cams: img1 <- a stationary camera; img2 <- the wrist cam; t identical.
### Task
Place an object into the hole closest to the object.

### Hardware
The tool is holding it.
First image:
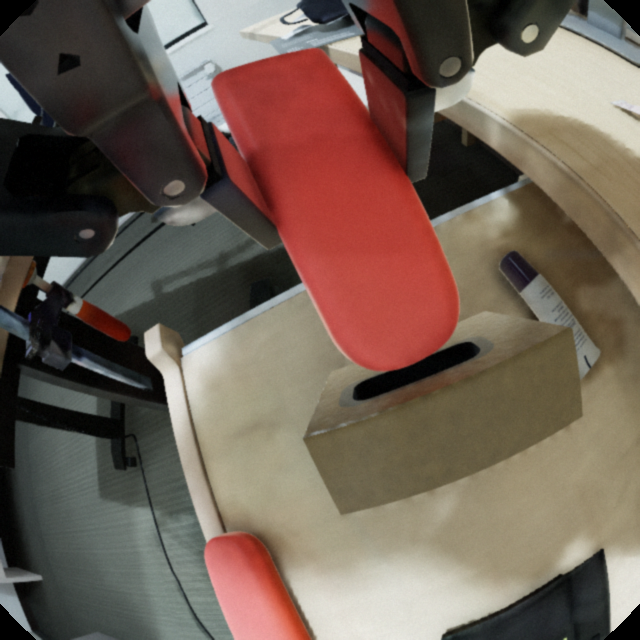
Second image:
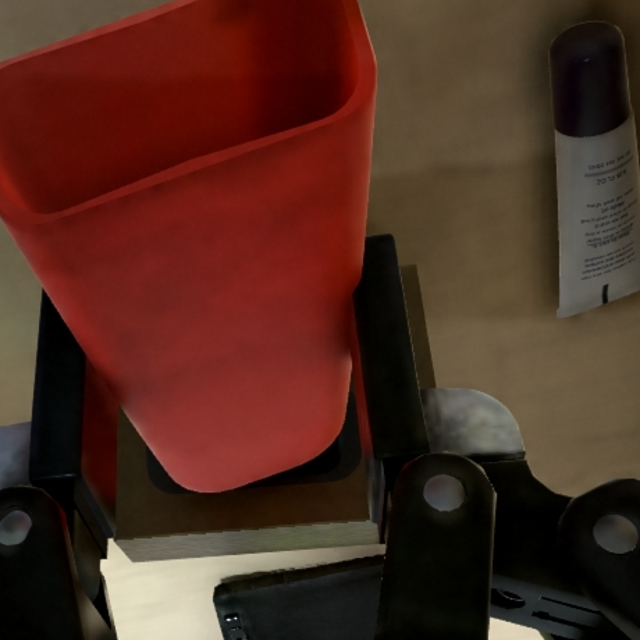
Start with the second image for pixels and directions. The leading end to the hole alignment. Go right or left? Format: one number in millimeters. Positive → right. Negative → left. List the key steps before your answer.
Leading end at [256, 448], hole at [254, 438]
Gap along the axis ≈ 4.5 mm
Pushed straight in, it lands at [257, 454]
Its miss has a component of 1.0 px right
Scale that way ≈ 4.67 px/mm
Offset = 1.0 / 4.67 = 0.2 mm
So: -0.2

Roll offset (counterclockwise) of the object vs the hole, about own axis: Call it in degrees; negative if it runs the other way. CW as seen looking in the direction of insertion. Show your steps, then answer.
Across its leading end, its midline runs from [208, 465] to [303, 431]
Matched to the hole, that would run from [206, 453] to [306, 443]
So it's rolled about 15° counterclockwise
So: 15

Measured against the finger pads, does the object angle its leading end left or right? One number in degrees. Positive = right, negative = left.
0

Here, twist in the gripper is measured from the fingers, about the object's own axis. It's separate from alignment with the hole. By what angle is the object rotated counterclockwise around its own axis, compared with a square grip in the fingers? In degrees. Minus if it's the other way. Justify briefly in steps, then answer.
Across its leading end, its midline runs from [208, 465] to [303, 431]
Square in the fingers, that would run from [206, 452] to [306, 444]
So it's rolled about 16° counterclockwise
So: 16

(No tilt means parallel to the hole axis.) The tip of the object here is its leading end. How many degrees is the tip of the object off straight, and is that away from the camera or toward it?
3°, toward the camera

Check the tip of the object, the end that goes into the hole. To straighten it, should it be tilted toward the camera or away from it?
Away from it

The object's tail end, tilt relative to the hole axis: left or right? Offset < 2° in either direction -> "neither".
left

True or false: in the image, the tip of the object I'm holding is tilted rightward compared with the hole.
True

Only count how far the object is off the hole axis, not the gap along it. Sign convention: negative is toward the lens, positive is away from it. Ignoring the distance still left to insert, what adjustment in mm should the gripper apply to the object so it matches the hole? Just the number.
3.6

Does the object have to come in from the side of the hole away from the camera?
No
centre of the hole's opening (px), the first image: [416, 369]
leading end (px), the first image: [414, 358]
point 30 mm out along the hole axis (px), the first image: [379, 269]
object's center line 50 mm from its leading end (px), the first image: [338, 192]
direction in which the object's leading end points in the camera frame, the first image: [0.40, 0.91, -0.03]
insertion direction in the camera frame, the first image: [0.37, 0.93, 0.03]
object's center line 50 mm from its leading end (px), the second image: [229, 342]
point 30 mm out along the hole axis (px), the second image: [248, 389]
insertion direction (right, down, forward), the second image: [0.09, 0.35, 0.93]
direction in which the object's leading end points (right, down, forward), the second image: [0.14, 0.40, 0.91]
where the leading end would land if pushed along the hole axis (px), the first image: [419, 372]

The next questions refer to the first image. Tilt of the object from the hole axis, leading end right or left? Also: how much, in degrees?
right, 3°

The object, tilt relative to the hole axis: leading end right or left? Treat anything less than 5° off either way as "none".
none
